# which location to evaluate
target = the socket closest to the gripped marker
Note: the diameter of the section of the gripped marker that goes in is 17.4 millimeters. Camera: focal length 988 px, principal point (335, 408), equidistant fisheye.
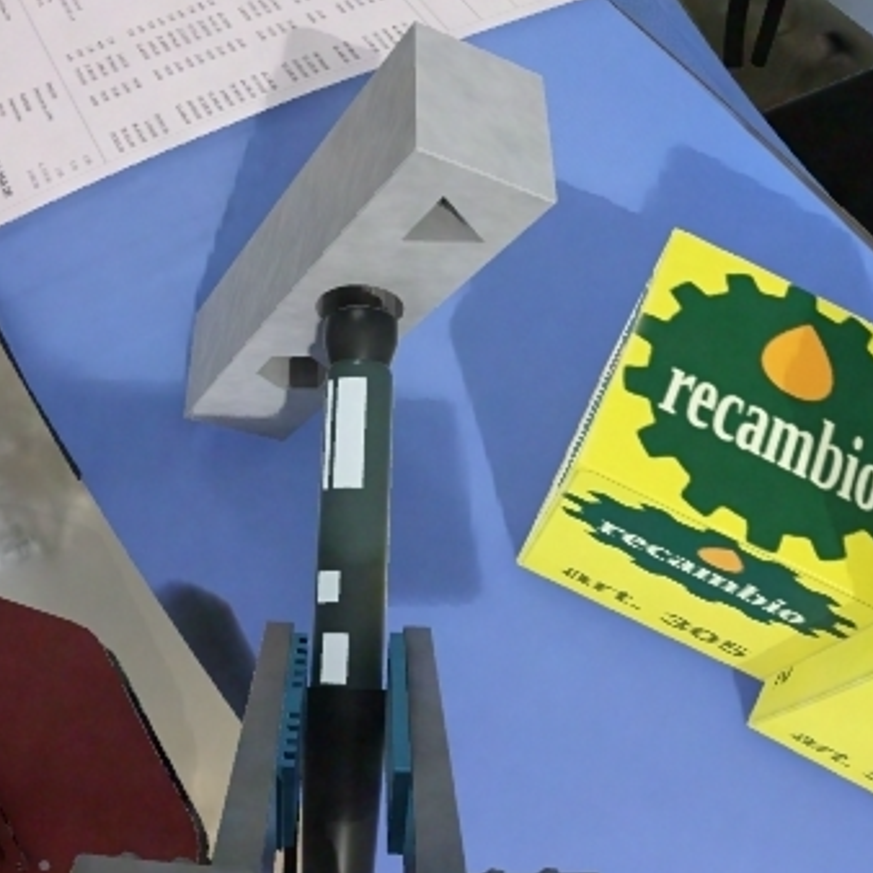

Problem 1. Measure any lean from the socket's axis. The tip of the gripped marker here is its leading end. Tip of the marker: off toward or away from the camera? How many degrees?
Toward, 10°
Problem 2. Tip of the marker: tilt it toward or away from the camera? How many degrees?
Away, 10°
